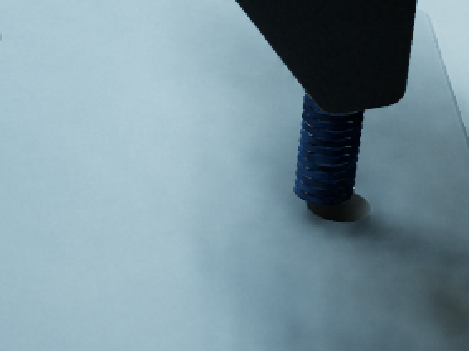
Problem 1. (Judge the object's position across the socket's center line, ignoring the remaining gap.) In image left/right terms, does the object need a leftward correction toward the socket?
No
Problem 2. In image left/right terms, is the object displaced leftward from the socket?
Yes
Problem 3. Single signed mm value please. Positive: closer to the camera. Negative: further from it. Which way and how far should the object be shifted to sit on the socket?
-1.0
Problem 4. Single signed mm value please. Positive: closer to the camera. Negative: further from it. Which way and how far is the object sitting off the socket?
1.0
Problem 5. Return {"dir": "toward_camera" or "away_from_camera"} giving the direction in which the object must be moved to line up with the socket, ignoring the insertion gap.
{"dir": "away_from_camera"}
